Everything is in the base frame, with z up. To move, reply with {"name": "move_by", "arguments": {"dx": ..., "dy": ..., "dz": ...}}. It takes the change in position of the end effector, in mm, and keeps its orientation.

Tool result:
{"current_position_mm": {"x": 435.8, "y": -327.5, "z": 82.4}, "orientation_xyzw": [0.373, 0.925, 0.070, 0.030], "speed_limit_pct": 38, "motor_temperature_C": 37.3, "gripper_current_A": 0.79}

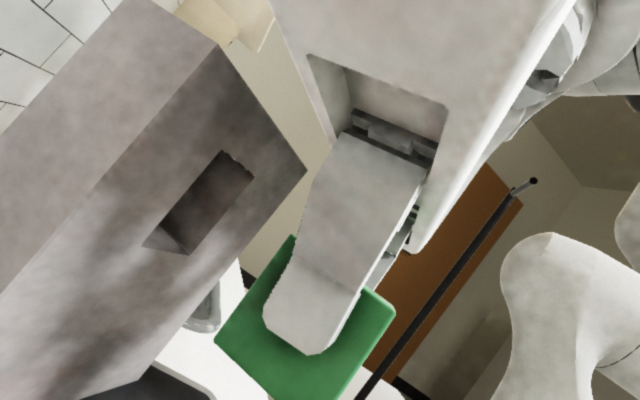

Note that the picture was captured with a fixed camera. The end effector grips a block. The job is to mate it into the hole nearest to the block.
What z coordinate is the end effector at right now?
82.4

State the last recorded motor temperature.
37.3 C
